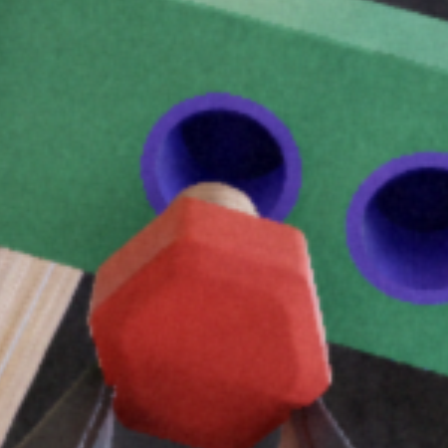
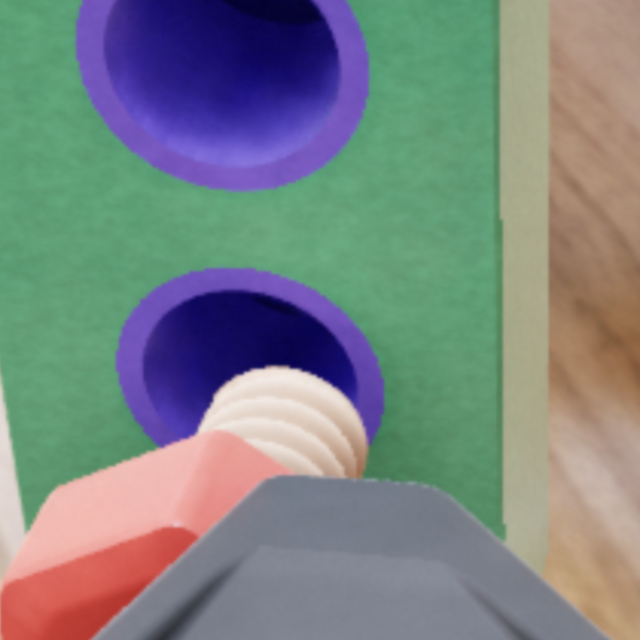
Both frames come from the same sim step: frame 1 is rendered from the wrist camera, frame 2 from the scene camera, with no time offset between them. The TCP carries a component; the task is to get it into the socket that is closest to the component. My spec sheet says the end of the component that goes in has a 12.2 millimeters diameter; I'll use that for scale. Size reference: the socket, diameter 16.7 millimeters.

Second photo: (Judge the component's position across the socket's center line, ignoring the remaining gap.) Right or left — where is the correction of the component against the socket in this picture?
Left

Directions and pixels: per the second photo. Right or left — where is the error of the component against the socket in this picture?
Right

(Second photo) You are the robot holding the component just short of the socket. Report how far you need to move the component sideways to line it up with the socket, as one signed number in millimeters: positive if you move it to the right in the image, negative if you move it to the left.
-4.0 mm

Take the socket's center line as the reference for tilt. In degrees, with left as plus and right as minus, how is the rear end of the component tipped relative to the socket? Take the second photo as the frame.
+3°

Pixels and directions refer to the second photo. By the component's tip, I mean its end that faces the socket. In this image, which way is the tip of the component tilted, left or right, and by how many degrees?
Right, 3 degrees

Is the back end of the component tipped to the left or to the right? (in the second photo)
left

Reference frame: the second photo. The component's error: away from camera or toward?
Toward the camera.

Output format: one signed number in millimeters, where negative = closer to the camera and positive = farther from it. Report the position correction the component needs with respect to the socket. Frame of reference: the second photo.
2.3

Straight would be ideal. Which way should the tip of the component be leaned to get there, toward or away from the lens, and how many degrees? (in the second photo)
Toward the lens, 7°
